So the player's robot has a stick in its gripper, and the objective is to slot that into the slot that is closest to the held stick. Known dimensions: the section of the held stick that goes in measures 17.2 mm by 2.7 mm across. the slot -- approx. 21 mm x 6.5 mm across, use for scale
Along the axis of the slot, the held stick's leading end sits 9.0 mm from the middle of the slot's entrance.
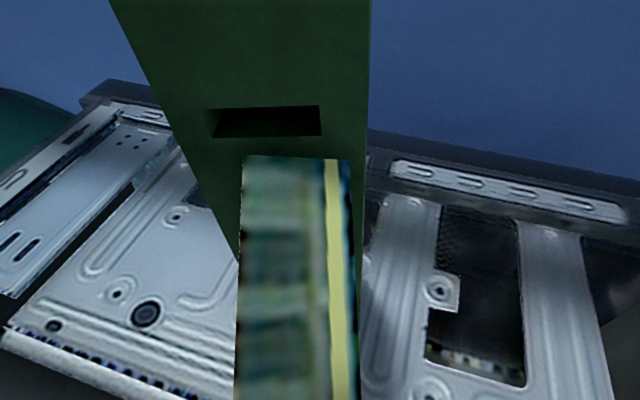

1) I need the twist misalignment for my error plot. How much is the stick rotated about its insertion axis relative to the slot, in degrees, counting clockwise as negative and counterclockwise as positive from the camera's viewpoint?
-18°
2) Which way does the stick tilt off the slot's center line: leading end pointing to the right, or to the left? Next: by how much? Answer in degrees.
Left, 11 deg
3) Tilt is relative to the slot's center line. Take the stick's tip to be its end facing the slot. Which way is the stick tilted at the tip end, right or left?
Left
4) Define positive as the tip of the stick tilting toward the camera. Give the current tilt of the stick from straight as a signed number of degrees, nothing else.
24
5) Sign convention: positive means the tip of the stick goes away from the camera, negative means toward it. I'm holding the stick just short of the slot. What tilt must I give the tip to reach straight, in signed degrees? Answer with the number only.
24
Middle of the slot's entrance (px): [262, 122]
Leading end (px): [296, 159]
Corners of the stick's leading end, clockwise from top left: [243, 153], [349, 160], [344, 166], [242, 159]
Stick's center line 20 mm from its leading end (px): [298, 287]
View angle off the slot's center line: 38 deg
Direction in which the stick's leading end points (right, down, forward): [-0.03, -0.96, 0.27]
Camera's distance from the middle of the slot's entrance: 6.4 cm
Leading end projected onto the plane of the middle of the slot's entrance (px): [301, 125]
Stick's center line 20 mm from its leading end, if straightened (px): [280, 269]
